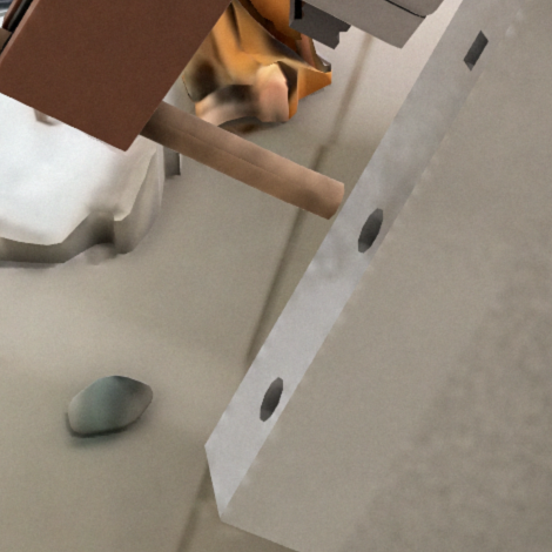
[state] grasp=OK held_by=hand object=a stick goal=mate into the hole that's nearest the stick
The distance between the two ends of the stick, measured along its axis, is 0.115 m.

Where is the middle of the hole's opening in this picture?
[370, 230]

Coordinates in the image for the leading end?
[335, 201]

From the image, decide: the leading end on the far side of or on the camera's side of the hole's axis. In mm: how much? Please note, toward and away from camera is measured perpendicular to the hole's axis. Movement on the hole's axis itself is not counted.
camera's side, 1.4 mm

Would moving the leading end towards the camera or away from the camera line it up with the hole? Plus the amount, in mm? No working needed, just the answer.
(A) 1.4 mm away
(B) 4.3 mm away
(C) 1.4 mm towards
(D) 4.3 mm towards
A

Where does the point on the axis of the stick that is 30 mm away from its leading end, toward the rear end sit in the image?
[188, 137]

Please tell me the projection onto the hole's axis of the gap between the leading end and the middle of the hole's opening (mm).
9.1 mm

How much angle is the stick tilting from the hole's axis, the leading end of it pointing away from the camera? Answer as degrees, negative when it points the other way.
-1

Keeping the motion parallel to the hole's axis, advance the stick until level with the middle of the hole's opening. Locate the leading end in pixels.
[377, 220]

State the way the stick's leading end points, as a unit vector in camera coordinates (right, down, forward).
[0.88, 0.38, 0.28]
